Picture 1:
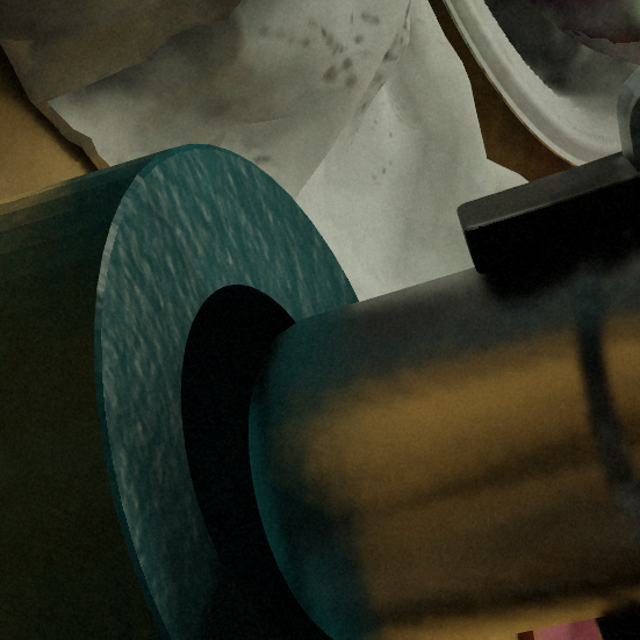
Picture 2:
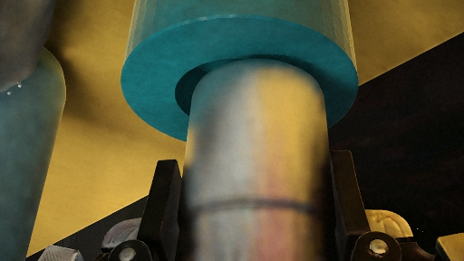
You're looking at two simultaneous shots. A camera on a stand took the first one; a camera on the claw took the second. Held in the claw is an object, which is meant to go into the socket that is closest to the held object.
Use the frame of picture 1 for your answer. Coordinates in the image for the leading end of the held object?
[322, 493]

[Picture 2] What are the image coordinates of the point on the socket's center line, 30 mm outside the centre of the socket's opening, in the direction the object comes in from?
[237, 162]

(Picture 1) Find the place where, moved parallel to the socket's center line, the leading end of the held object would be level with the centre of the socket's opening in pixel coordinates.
[309, 496]

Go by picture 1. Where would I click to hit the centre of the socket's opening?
[275, 459]

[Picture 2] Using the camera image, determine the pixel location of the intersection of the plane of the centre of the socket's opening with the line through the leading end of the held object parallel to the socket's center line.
[257, 89]

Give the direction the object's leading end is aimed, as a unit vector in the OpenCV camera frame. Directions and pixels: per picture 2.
[0.04, -0.87, 0.50]

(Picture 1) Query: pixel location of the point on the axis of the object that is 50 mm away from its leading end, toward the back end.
[623, 419]

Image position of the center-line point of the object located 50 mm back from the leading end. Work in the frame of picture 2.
[256, 210]

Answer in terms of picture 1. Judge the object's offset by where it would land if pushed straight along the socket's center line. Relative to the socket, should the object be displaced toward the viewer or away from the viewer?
Toward the viewer

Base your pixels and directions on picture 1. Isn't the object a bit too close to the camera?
No

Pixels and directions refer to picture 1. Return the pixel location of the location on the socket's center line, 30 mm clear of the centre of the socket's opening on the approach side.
[452, 417]

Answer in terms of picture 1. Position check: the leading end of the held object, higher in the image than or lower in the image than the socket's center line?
lower

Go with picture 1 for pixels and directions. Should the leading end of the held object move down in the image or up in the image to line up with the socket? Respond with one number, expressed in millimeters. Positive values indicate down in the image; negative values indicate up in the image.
-6.6

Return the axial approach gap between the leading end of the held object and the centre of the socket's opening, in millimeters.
2.3 mm

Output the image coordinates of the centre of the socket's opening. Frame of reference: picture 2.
[238, 98]

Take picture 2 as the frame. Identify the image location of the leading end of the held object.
[257, 93]

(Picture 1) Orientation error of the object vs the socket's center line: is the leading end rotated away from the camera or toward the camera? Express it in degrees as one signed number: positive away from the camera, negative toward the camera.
-0.4

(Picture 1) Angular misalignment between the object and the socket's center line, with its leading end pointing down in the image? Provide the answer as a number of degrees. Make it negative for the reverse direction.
0.7

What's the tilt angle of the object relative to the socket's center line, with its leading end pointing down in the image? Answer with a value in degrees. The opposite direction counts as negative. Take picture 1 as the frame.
0.7

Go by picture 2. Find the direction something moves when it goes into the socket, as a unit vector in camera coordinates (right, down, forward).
[0.03, -0.87, 0.49]

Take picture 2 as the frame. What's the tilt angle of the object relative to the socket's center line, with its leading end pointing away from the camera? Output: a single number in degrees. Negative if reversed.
0.5
